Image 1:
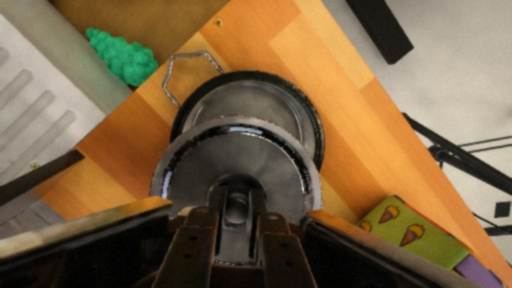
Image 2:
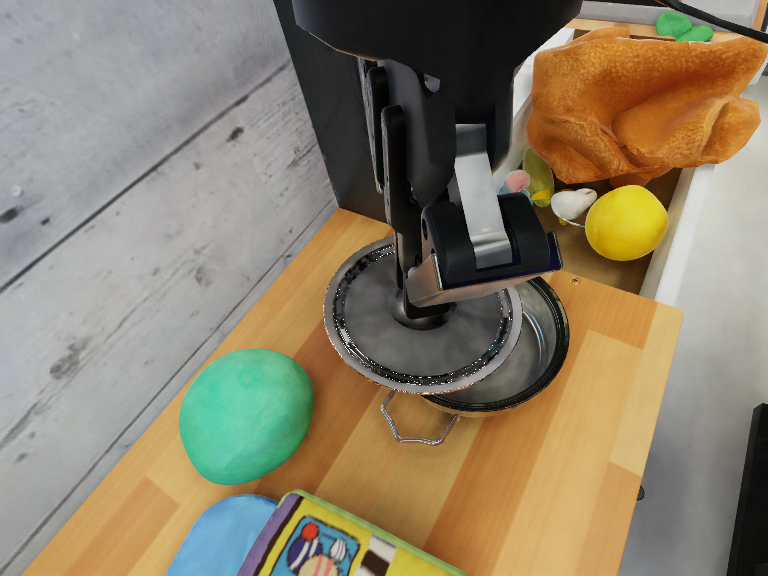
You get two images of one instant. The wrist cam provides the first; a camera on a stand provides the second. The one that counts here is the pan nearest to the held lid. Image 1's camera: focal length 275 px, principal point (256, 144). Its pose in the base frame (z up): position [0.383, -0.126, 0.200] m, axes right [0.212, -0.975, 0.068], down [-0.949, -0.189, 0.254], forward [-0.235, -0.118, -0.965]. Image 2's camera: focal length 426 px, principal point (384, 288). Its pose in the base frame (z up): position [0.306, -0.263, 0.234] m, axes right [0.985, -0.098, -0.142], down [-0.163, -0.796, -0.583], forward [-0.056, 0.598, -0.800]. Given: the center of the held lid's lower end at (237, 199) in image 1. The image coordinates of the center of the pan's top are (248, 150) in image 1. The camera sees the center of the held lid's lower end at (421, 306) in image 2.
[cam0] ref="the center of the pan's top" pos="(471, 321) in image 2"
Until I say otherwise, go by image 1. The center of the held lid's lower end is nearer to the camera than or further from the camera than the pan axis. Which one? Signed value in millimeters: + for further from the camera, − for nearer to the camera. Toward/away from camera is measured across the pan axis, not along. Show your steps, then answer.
Image 1: leading end at (237, 199), pan at (248, 150)
Image 2: leading end at (421, 306), pan at (471, 321)
Let g be the gap along the axis, d the offset away from image 1's camera, and s the offset to the right in image 1
s ≈ -9.1 mm
In image 1 it looks 28.1 mm out along the axis: 0.28 g + 0.96 d + 0.09 s = 28.1
In image 2 it looks 6.5 mm out along the axis: 0.52 g - 0.42 d - 0.74 s = 6.5
Solving: g = 19.3 mm, d = 24.5 mm
Answer: 24.5
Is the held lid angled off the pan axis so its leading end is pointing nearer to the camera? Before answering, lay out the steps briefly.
If it were straight, the held lid would be seen about 26° from end-on
It's seen about 19° from end-on
Its tail end leans 26 - 19 = 7° nearer to the camera, so its leading end points further from the camera
Answer: no
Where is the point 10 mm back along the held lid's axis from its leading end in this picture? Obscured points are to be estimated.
(237, 205)
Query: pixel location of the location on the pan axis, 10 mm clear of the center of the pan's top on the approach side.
(249, 154)
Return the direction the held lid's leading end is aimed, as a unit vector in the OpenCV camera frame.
[-0.06, -0.14, 0.99]
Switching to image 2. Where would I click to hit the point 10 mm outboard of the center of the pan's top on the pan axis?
(472, 312)
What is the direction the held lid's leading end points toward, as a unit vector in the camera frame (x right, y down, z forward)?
[0.03, 0.62, 0.78]
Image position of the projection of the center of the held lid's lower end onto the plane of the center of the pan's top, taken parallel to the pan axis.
(423, 325)
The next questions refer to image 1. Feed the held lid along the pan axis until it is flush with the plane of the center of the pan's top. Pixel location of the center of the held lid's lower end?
(237, 186)
